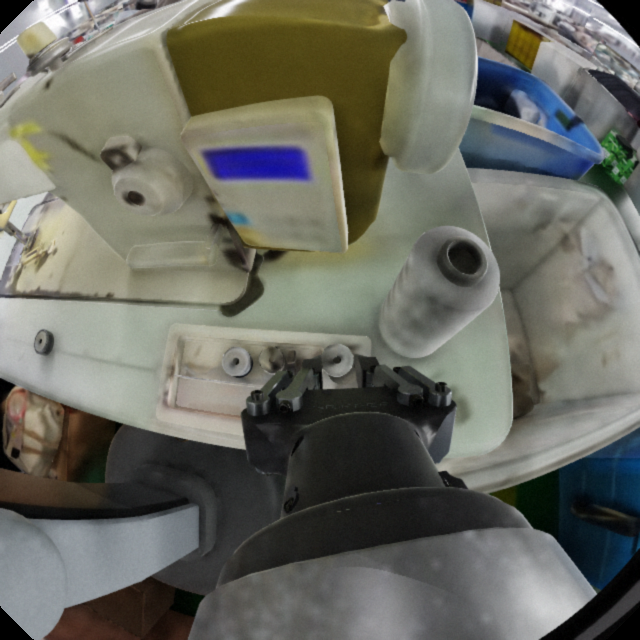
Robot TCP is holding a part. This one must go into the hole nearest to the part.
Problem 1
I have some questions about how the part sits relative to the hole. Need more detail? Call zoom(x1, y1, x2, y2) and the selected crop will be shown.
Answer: zoom(280, 300, 380, 400)
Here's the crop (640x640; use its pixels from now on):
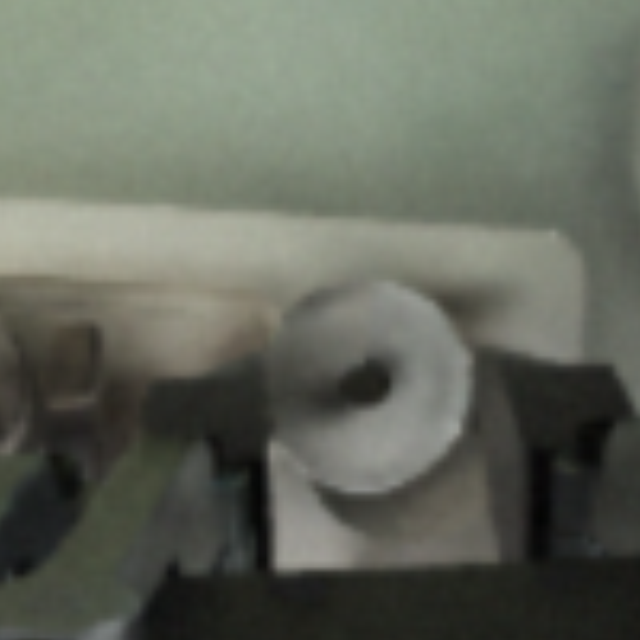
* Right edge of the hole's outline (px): (513, 433)
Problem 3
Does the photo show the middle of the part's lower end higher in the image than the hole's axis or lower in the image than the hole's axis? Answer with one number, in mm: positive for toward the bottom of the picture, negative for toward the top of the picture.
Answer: -5.5
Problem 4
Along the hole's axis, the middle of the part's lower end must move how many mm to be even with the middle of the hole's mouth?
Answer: Hard to tell from nearly end-on: about 0 to 6 mm. A side view would settle it.
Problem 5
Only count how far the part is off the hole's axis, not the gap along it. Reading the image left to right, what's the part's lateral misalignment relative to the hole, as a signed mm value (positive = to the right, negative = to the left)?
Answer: -5.6 mm
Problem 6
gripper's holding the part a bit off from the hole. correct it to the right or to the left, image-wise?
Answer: to the right
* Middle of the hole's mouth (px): (405, 435)
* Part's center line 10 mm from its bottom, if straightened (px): (364, 375)
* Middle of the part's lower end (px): (361, 391)
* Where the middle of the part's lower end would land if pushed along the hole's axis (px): (361, 393)
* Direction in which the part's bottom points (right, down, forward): [0.01, 0.23, 0.97]
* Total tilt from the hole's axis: 6°
